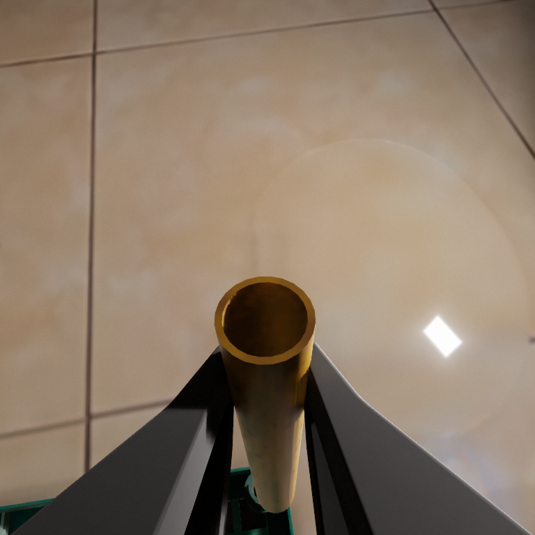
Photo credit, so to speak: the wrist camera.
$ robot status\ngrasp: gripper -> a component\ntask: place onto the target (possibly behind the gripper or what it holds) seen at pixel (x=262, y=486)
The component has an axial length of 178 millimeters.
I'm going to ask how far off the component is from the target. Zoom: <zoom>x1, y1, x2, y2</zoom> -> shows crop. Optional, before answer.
<zoom>220, 425, 330, 535</zoom>
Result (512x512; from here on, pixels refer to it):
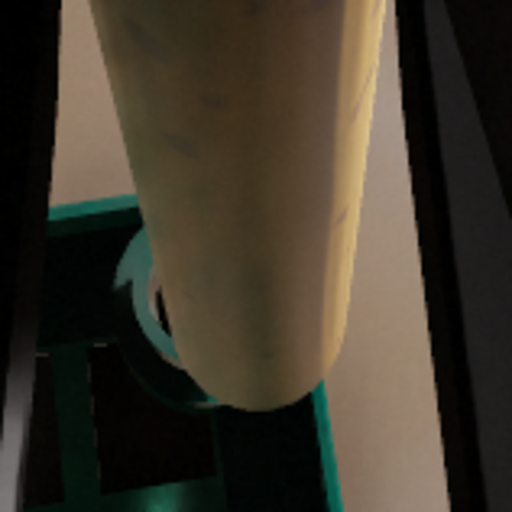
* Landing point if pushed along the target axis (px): [257, 319]
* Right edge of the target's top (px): [264, 288]
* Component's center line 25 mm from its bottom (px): [254, 264]
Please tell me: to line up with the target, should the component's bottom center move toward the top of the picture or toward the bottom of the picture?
Up
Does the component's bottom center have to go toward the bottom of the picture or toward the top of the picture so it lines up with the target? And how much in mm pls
3 mm up
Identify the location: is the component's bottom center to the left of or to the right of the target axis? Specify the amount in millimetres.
7 mm right
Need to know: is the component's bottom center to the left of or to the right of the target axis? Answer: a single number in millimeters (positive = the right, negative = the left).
7
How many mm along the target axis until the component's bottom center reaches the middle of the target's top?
Unclear when looking along the axis: roughly 6 to 34 mm. A look from the side would help.
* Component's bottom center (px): [257, 311]
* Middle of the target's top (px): [197, 288]
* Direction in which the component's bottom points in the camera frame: [0.03, 0.59, 0.80]
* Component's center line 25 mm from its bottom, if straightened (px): [256, 296]
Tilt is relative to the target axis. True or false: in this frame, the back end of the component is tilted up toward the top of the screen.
True
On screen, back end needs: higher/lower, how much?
Lower, 7°
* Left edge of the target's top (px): [131, 288]
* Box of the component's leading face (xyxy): [169, 216, 345, 410]
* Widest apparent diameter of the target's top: 146 px
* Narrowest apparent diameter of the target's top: 131 px
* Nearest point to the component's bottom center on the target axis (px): [193, 278]
